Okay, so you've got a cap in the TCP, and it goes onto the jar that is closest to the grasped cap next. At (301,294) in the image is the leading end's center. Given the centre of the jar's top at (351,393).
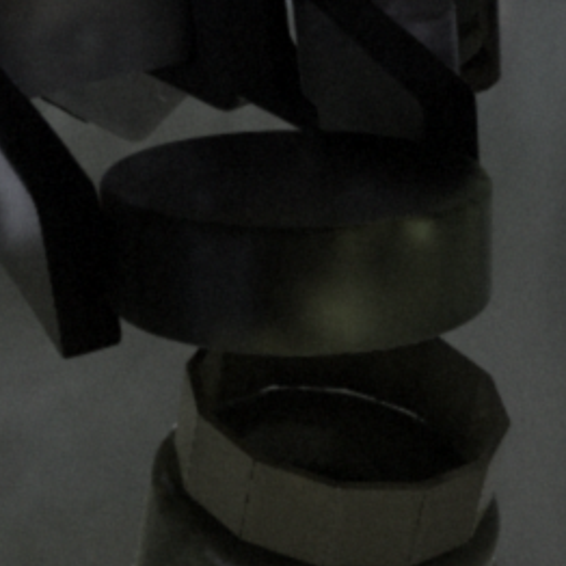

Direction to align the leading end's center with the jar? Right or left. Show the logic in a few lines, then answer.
Leading end at (301,294), jar at (351,393)
Gap along the axis ≈ 10.4 mm
Pushed straight on, it lands at (288,368)
Its miss has a component of 66.6 px left
Scale that way ≈ 8.52 px/mm
Offset = 66.6 / 8.52 = 7.8 mm
So: Right
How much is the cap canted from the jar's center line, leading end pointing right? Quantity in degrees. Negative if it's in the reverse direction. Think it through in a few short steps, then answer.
Leading end at (301,294)
10 mm back along its center line: (299,211)
If it were straight, that would be at (315,220)
The difference has a component of 17.6 px left
At about 8.87 px/mm, that's 17.6 / 8.87 = 2.0 mm
Its top leans asin(2.0 / 10) = 12° that way, so its leading end points right
So: +12
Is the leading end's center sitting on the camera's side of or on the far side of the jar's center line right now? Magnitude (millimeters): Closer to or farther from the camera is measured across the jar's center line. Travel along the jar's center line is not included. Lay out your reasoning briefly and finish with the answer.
Leading end at (301,294), jar at (351,393)
Gap along the axis ≈ 10.4 mm
Pushed straight on, it lands at (288,368)
Its miss has a component of 12.9 px away from the camera
Scale that way ≈ 4.61 px/mm
Offset = 12.9 / 4.61 = 2.8 mm
So: Far side, 2.8 mm
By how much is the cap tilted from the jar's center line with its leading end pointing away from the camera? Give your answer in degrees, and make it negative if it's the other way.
-12
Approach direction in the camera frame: [-0.24, 0.80, 0.54]
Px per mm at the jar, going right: 8.5
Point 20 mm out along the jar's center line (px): (380,249)
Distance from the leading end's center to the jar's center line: 8.3 mm
